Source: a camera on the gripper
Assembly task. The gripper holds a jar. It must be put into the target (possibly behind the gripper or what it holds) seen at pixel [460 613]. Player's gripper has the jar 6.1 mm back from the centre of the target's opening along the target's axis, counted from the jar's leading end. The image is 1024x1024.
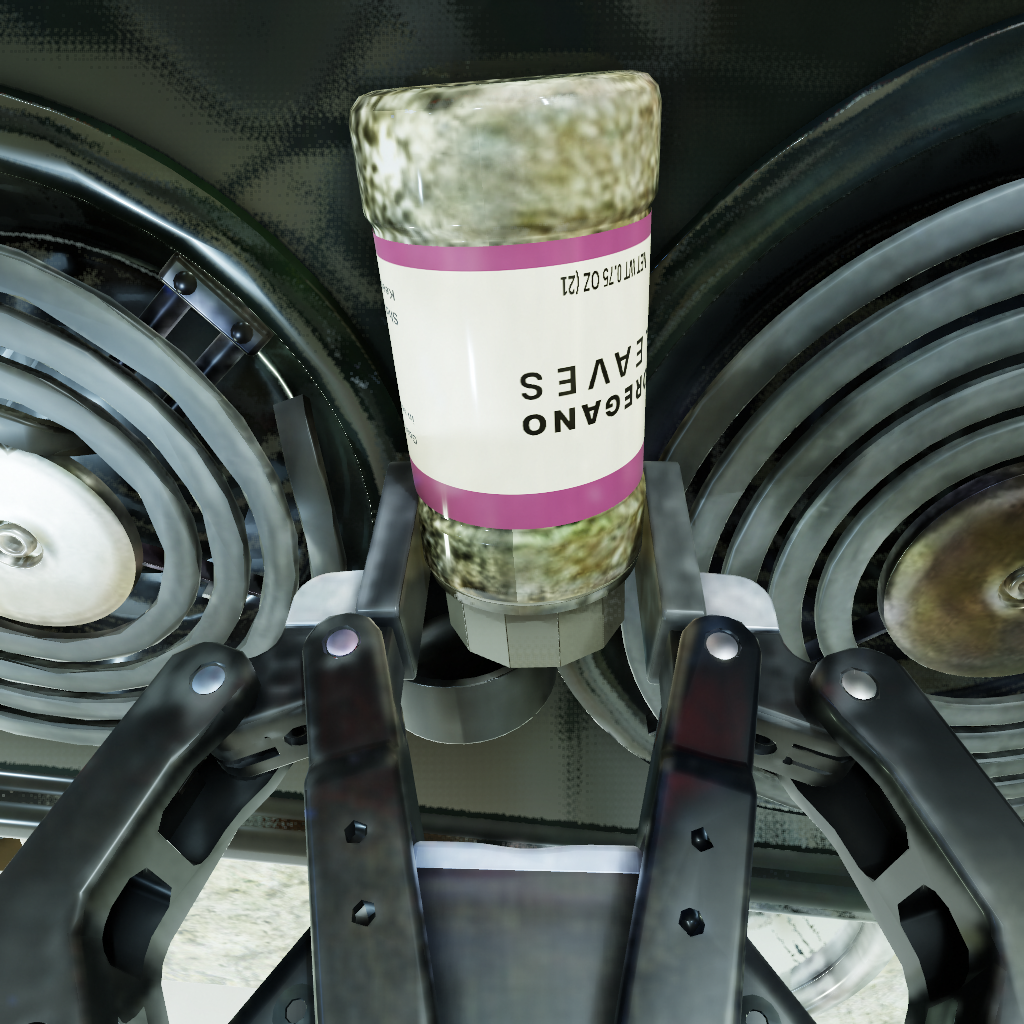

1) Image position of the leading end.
[537, 606]

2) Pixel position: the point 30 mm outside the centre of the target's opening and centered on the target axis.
[443, 506]

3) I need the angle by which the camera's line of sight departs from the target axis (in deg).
48°

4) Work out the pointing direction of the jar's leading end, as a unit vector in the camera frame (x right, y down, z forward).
[0.07, 0.84, 0.53]

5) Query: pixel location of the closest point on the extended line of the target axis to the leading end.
[457, 593]

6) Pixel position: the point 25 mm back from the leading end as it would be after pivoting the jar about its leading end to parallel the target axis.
[530, 512]

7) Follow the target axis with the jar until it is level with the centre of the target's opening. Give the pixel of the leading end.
[538, 627]

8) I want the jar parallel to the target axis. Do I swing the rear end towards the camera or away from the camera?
Towards

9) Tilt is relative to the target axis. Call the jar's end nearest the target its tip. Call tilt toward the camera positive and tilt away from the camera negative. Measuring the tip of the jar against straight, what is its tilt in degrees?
+3°

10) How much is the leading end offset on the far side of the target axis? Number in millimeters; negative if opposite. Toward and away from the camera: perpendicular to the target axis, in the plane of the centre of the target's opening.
-7

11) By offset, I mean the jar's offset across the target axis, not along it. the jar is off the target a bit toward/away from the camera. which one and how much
toward, 7 mm
